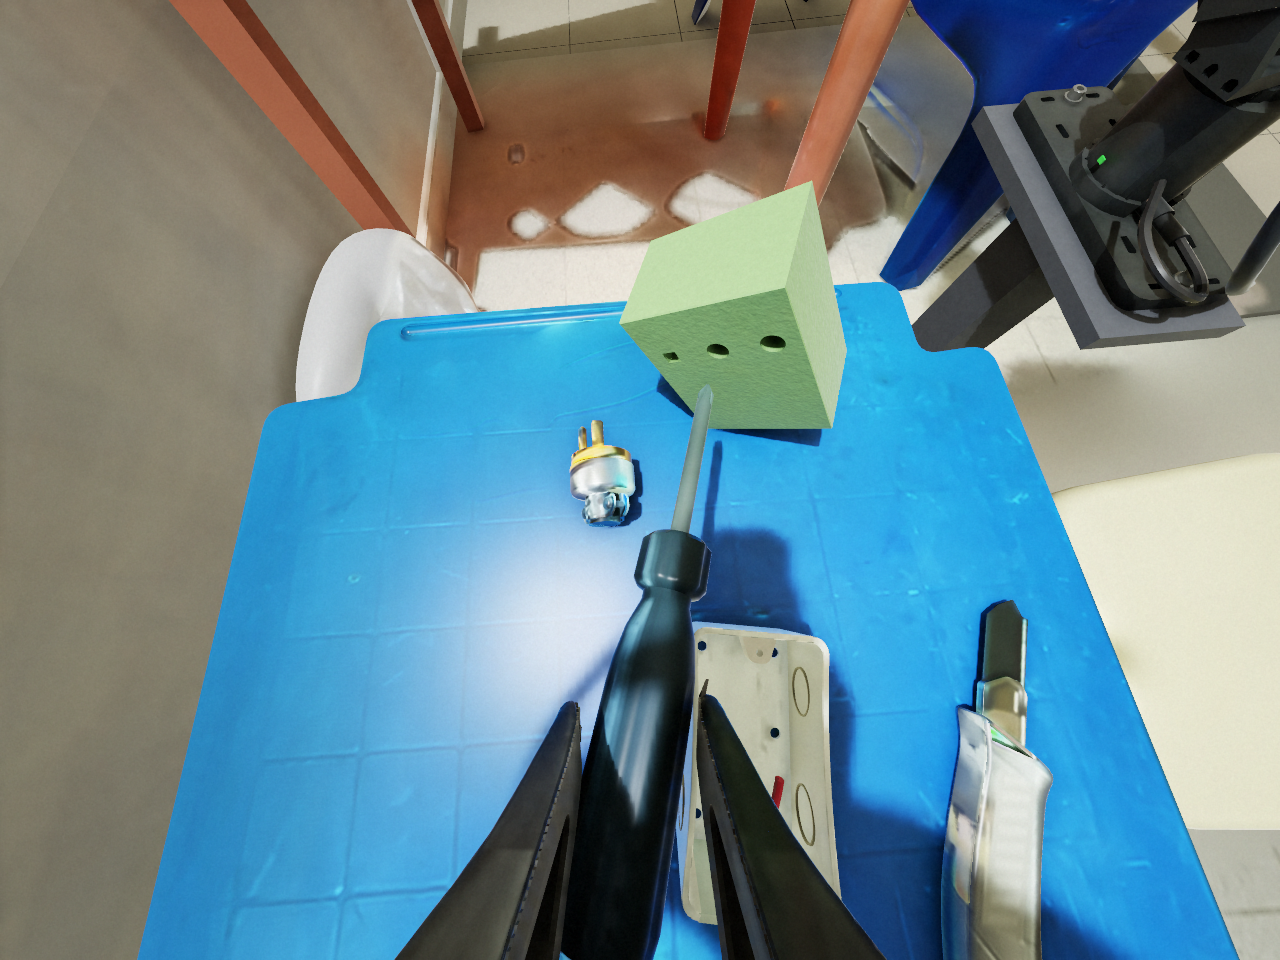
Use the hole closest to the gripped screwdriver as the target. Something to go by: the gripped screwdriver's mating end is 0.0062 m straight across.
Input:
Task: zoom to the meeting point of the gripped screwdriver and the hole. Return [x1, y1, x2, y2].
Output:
[650, 290, 820, 460]
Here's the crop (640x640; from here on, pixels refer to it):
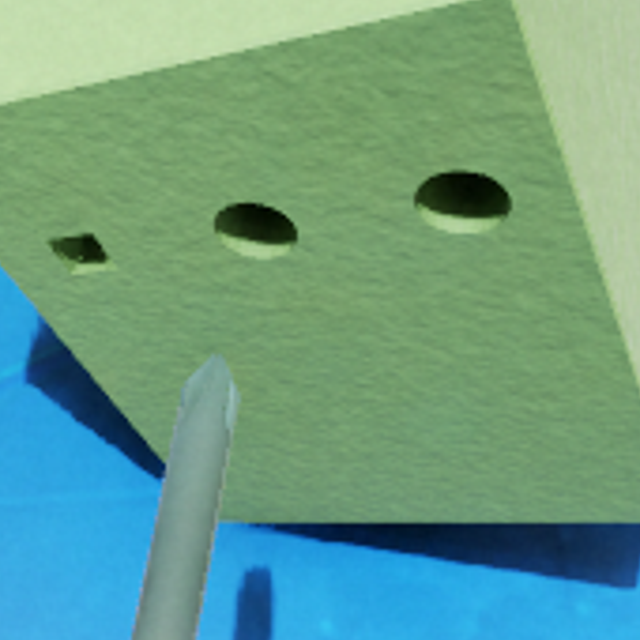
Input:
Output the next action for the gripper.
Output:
Tilt the gripped screwdriver's back end 4° left and 14° to the far side, pivoting on its leading end. Shift the gripped screwdriver 0.0072 m to the far side. Then guide it straight in.
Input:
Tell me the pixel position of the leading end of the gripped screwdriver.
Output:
[217, 358]
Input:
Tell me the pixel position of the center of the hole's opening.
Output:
[255, 231]
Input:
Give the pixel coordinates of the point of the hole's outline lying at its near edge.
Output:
[263, 204]
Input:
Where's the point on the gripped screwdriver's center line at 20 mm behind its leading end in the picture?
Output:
[190, 501]
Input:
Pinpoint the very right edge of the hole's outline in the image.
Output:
[297, 241]
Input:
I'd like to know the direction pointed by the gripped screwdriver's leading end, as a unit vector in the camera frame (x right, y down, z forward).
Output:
[0.23, -0.84, 0.49]
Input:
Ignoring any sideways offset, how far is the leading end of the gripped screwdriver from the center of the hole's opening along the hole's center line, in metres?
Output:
0.0218 m
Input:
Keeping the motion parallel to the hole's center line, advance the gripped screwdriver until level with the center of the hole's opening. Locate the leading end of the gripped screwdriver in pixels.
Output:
[267, 192]
